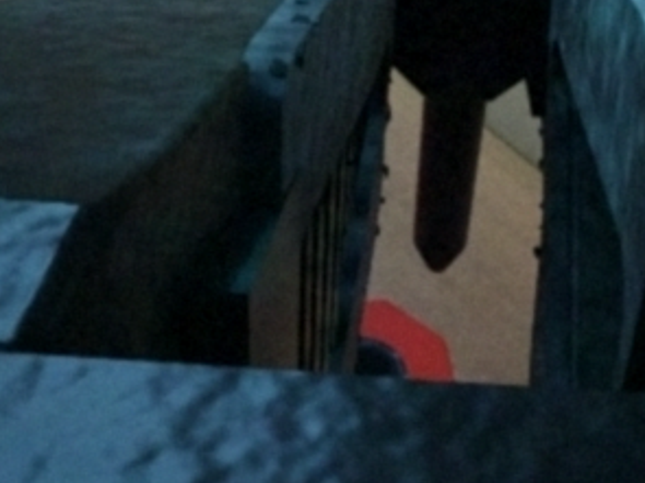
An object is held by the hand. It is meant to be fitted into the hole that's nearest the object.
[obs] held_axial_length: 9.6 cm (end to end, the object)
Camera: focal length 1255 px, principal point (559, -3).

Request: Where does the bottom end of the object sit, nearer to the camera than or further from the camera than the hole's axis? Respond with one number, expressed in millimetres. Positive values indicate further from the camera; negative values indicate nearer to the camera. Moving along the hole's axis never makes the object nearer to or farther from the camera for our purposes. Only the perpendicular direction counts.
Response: 4.4
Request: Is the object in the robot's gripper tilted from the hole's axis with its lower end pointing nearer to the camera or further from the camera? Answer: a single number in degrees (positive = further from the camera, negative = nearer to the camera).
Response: 13
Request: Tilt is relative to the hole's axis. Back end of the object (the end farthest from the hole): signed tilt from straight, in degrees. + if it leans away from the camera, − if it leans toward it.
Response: -13°
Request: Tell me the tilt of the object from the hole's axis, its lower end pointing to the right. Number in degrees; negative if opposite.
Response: 6
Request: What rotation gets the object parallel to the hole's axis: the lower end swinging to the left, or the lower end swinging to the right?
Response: Left
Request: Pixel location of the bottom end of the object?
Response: (437, 264)
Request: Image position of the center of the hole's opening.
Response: (361, 375)
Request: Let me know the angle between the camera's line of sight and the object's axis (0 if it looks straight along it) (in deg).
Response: 29
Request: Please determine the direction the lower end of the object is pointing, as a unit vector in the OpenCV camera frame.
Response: [-0.13, 0.66, 0.74]
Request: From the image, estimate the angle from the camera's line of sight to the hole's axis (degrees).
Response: 36
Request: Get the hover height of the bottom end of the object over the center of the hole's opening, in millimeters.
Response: 16.7
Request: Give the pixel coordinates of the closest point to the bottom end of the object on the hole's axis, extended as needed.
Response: (387, 282)
